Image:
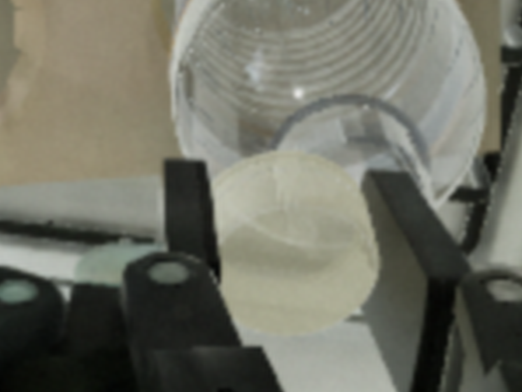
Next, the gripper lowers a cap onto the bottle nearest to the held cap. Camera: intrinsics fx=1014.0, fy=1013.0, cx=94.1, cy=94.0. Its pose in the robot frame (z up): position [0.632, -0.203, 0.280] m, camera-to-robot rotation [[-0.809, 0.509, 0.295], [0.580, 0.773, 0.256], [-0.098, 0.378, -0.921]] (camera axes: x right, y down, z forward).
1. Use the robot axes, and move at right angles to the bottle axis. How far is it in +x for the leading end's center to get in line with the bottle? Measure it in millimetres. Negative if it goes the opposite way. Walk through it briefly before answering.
Move right ≈ 12.3 mm, along [-0.94, 0.35, 0.00]
Move away from the camera ≈ 0.7 mm, along [0.35, 0.94, 0.00]
x: 12.3 × -0.94 + 0.7 × 0.35 = -11.3 mm
Answer: -11.3
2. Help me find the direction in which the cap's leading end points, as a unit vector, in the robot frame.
[-0.03, -0.14, -0.99]
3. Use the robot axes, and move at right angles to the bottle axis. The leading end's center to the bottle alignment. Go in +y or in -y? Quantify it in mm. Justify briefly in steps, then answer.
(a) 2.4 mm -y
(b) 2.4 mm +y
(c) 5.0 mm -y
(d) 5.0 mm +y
Move right ≈ 12.3 mm, along [-0.94, 0.35, 0.00]
Move away from the camera ≈ 0.7 mm, along [0.35, 0.94, 0.00]
y: 12.3 × 0.35 + 0.7 × 0.94 = 5.0 mm
Answer: d
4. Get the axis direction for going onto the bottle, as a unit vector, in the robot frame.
[0.00, 0.00, -1.00]
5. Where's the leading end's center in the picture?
(281, 221)
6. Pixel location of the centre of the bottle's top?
(354, 200)
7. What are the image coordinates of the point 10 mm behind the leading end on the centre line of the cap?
(289, 260)
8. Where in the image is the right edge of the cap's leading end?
(366, 204)
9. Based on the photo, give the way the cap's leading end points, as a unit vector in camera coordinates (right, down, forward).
[0.04, -0.49, 0.87]
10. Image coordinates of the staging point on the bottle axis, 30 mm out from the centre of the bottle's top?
(385, 304)
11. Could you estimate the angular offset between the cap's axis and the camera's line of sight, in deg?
37
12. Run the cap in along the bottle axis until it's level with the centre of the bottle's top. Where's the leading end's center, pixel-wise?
(279, 210)
